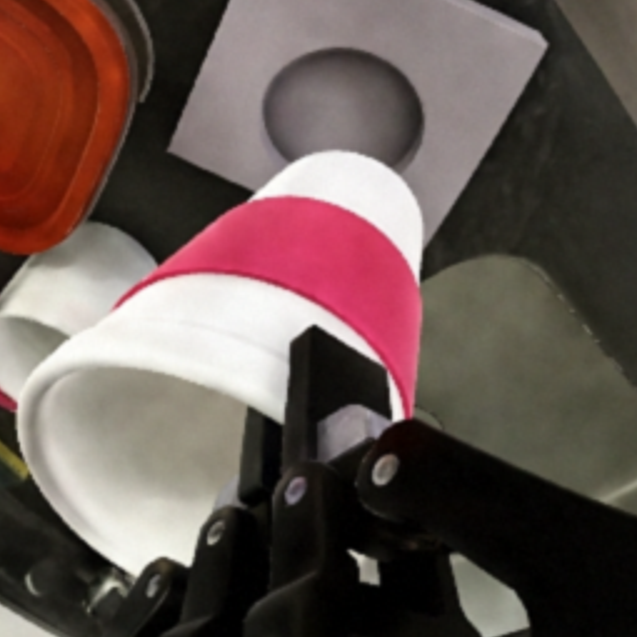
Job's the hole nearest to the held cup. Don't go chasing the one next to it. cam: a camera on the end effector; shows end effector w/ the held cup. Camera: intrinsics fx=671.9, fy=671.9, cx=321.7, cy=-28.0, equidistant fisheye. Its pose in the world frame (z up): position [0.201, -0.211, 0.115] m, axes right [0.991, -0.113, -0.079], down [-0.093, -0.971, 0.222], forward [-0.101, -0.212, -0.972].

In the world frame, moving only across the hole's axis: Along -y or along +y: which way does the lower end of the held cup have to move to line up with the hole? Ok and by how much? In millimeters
+y, 29 mm
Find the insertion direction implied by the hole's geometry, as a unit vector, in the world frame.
[0.00, 0.00, -1.00]
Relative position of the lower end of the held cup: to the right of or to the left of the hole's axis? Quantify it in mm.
right, 5 mm
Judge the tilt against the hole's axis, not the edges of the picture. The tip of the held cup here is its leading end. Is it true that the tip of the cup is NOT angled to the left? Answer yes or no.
yes
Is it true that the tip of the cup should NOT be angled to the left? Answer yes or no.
no
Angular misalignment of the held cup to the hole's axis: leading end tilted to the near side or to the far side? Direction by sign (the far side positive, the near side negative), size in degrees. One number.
+8
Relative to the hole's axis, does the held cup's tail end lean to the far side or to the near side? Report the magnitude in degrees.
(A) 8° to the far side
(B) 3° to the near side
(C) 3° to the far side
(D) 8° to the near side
D
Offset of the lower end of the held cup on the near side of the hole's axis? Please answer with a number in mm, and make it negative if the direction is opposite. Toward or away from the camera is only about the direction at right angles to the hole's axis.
-28
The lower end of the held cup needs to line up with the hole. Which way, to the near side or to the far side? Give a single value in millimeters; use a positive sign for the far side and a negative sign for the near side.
-28
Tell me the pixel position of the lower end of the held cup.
(342, 225)
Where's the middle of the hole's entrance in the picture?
(340, 125)
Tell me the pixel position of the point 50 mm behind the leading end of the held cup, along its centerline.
(312, 282)
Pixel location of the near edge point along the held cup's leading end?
(352, 151)
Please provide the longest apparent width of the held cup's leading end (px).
160 px
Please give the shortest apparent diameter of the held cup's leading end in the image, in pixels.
140 px
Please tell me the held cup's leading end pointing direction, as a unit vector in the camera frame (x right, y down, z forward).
[0.24, -0.06, 0.97]
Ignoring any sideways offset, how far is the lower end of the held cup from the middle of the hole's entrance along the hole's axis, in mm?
Unclear from this far: probably 31 to 63 mm. A closer look would help.
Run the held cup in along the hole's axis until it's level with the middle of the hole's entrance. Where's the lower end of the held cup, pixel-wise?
(346, 181)
